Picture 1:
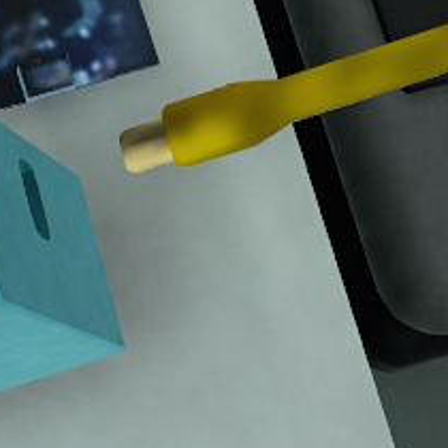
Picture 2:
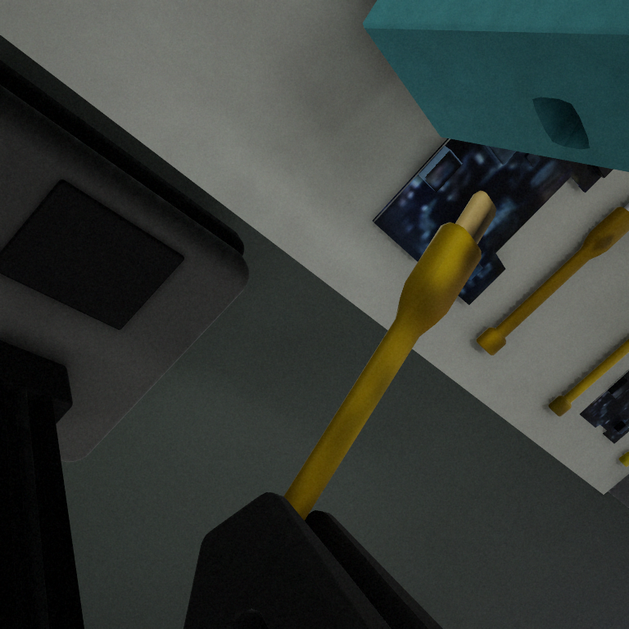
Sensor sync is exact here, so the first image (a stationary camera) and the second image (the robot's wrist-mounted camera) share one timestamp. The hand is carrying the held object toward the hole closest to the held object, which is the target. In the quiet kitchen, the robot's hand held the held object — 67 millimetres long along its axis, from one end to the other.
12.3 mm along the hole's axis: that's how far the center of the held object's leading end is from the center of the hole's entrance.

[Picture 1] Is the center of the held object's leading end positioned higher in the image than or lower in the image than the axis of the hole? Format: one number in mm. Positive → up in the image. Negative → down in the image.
1.9
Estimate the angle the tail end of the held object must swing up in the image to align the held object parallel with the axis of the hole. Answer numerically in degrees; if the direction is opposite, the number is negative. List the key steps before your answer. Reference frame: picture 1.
Leading end at (123, 153)
30 mm back along its center line: (326, 87)
If it were straight, that would be at (325, 83)
The difference has a component of 4.6 px down in the image
At about 7.26 px/mm, that's 4.6 / 7.26 = 0.6 mm
Its tail end leans asin(0.6 / 30) = 1° that way, so its leading end points up in the image
Answer: 1
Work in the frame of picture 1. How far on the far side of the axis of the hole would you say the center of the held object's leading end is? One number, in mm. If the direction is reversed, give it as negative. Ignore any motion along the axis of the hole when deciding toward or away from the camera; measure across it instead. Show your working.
Picture 1: leading end at (123, 153), hole at (34, 199)
Picture 2: leading end at (487, 200), hole at (561, 124)
Let g be the gap along the axis, d the offset away from picture 1's camera, and s the offset downward in picture 1
s ≈ -1.9 mm
In picture 1 it looks 14.0 mm out along the axis: 0.96 g + 0.26 d = 14.0
In picture 2 it looks -3.7 mm across the axis (right is positive): -0.63 d - 0.78 s = -3.7
Solving: g = 12.4 mm, d = 8.2 mm
Answer: 8.2
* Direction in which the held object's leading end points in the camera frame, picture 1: [-0.93, 0.30, 0.22]
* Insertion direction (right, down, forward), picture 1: [-0.92, 0.32, 0.21]
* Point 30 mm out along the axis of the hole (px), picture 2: (455, 299)
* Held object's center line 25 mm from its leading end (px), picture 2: (404, 333)
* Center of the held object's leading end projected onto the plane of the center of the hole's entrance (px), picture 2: (527, 134)
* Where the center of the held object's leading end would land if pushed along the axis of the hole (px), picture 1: (44, 181)
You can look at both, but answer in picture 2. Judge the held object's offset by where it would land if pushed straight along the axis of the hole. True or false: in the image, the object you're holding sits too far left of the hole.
True
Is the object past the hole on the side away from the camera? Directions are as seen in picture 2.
Yes
